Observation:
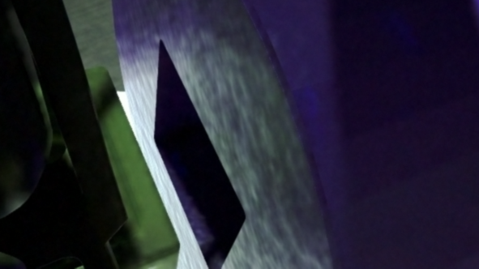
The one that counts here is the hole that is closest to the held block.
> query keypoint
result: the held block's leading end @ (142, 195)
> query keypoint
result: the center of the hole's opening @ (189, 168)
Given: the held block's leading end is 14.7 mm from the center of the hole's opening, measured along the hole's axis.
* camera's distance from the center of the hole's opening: 14.5 cm
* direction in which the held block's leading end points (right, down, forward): [0.88, -0.28, 0.37]
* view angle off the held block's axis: 82.4 deg
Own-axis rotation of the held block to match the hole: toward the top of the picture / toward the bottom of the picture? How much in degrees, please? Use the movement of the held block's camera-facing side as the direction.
down, 2.0 deg
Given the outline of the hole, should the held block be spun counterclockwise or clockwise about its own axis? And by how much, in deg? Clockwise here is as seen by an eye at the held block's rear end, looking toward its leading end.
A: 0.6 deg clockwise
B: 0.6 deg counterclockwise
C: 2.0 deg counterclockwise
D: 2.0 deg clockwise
D
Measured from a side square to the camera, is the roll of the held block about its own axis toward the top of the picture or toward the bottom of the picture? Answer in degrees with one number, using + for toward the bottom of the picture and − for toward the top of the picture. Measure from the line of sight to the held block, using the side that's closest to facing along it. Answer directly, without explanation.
-24.5
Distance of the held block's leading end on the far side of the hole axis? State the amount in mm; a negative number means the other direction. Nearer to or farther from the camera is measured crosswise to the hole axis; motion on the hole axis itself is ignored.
1.6
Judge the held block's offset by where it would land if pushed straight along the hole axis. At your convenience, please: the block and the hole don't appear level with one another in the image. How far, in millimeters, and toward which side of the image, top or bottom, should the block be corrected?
Toward the top, 2.7 mm
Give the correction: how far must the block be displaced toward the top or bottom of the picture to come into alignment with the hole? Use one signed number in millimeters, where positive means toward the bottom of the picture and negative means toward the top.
-2.7 mm
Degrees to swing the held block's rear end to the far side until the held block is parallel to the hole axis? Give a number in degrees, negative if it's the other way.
-0.6
